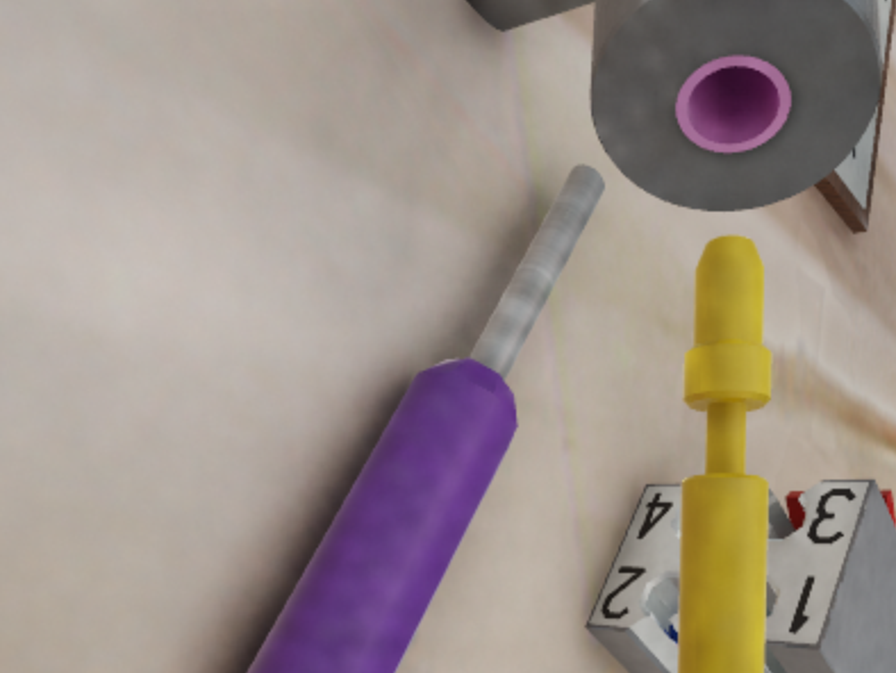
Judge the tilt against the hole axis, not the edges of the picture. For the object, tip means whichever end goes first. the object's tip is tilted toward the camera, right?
yes
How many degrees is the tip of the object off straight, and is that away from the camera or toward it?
20°, toward the camera
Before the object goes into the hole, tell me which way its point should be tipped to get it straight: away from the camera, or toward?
Away
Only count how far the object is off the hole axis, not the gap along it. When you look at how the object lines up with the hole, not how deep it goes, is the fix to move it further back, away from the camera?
Yes
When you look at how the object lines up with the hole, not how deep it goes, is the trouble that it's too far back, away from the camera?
No
